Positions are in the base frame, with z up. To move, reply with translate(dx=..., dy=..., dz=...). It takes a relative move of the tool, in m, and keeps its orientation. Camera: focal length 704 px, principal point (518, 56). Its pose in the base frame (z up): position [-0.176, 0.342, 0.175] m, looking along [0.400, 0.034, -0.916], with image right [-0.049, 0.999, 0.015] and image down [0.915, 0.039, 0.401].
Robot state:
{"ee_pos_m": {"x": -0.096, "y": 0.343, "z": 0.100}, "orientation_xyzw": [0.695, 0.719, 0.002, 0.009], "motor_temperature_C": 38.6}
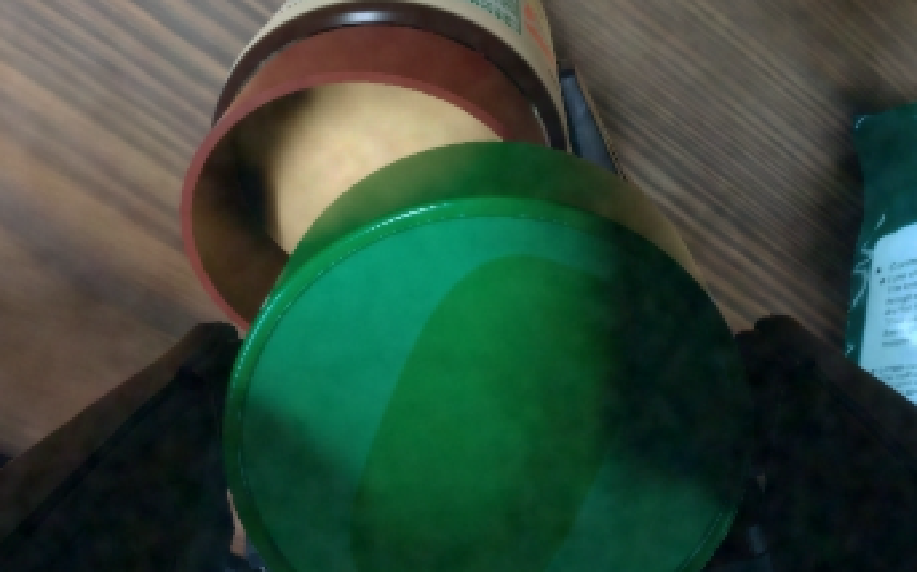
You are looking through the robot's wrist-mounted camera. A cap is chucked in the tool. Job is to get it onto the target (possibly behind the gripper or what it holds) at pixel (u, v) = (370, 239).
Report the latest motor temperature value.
38.6 C
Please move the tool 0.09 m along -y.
translate(dx=0.000, dy=-0.090, dz=0.000)
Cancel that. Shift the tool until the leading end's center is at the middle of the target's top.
translate(dx=-0.012, dy=-0.020, dz=-0.011)
